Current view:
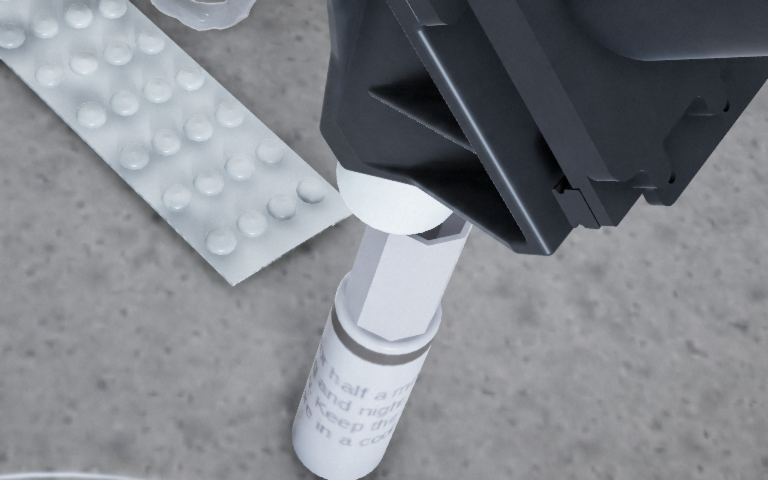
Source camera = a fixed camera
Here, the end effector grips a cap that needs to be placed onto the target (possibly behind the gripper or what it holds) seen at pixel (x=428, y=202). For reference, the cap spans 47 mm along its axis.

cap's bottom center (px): (398, 182)
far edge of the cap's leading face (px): (416, 134)
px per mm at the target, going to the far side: 3.3
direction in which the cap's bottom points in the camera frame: [-0.15, 0.49, 0.86]
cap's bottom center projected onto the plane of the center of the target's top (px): (394, 192)
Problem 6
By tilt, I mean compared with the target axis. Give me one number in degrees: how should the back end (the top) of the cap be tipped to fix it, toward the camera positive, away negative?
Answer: -6°
